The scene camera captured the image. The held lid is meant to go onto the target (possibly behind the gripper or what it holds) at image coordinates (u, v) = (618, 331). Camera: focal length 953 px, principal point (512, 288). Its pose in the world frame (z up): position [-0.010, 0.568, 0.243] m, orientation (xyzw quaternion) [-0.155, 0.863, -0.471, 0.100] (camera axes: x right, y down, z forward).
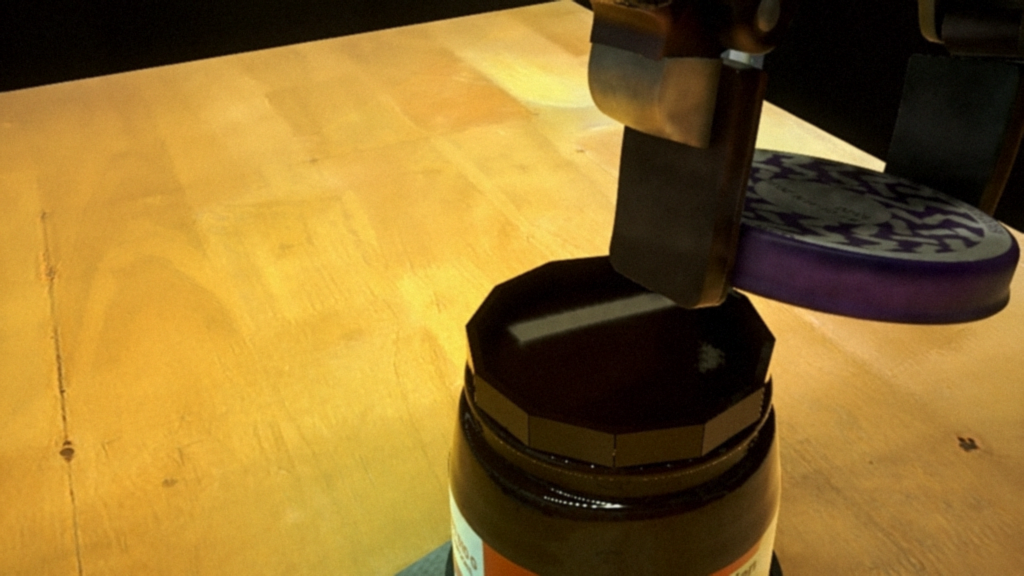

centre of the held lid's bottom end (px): (809, 246)
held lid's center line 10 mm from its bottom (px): (823, 193)
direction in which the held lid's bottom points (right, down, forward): [-0.14, 0.92, 0.38]
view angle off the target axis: 54.9°
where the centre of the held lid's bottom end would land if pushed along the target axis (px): (794, 338)

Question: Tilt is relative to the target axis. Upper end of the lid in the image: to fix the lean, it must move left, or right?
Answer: left

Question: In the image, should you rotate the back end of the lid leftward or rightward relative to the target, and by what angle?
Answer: Leftward, 7.0°

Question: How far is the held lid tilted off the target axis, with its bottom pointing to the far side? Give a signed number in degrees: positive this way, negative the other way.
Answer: -12.0

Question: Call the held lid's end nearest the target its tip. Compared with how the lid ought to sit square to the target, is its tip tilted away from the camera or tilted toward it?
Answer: Toward it

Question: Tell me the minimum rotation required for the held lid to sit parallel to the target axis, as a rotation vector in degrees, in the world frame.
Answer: [-13, 5, 0]

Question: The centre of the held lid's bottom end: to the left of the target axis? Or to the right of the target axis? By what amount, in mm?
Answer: right, 33.4 mm

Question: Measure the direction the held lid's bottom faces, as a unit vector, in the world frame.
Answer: [0.09, 0.22, -0.97]

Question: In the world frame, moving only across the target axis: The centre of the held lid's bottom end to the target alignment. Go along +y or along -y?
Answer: +y
